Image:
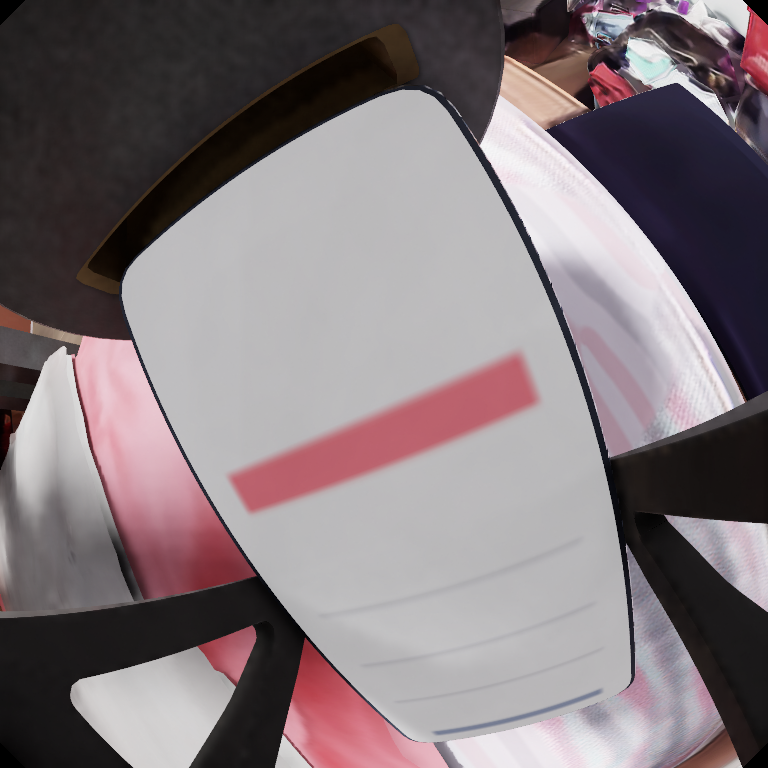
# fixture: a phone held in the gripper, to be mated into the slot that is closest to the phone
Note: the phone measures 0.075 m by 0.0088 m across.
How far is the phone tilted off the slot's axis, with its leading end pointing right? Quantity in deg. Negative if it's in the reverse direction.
-7
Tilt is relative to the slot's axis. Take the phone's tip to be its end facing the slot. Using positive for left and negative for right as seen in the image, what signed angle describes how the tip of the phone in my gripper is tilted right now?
7°
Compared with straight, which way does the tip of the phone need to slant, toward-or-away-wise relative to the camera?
Away from the camera
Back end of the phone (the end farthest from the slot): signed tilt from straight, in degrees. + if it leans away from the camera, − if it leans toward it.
20°
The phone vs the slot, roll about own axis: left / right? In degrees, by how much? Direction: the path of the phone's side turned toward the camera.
right, 1°
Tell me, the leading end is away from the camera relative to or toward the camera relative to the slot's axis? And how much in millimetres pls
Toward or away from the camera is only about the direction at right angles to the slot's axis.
toward, 0.9 mm
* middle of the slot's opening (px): (217, 165)
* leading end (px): (247, 174)
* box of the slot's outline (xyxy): [84, 33, 400, 284]
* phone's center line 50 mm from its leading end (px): (361, 419)
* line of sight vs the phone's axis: 57°
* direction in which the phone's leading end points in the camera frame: [-0.43, -0.90, -0.11]
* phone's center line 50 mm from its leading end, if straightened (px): (336, 429)
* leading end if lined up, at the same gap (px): (221, 185)
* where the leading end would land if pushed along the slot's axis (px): (242, 154)
